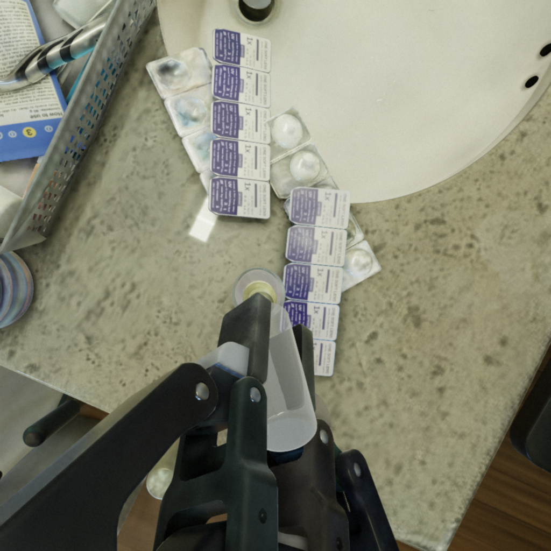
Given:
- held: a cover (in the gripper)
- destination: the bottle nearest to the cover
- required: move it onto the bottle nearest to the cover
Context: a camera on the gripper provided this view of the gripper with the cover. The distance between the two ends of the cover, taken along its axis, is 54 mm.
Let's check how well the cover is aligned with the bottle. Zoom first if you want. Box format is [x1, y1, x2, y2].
[180, 260, 350, 430]
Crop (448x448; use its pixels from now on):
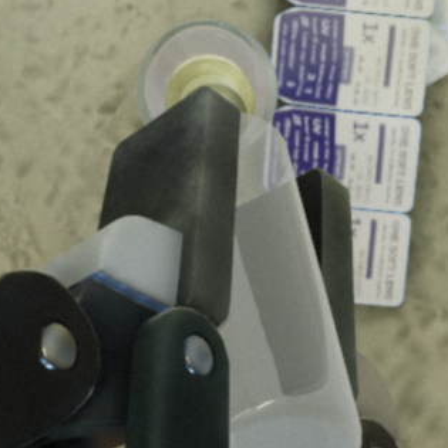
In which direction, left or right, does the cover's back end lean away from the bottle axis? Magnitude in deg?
right, 4.8°
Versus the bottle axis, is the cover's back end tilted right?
yes
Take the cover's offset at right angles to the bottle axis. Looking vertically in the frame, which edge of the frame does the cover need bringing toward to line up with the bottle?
The top edge
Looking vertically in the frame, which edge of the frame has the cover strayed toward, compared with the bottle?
The bottom edge
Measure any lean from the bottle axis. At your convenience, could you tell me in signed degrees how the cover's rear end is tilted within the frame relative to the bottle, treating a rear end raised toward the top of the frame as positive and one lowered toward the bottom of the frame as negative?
-29.7°
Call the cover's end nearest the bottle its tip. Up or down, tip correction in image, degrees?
Down 29.7°
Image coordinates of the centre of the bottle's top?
(212, 118)
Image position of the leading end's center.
(223, 162)
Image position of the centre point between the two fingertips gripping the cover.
(232, 165)
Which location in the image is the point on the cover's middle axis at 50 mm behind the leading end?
(270, 432)
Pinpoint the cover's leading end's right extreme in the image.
(288, 158)
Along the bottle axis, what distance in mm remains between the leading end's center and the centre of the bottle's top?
Hard to tell from nearly end-on: probably 0 to 13 mm. A look from the side would help.
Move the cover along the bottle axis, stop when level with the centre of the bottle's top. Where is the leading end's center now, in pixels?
(222, 153)
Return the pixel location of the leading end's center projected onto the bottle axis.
(213, 125)
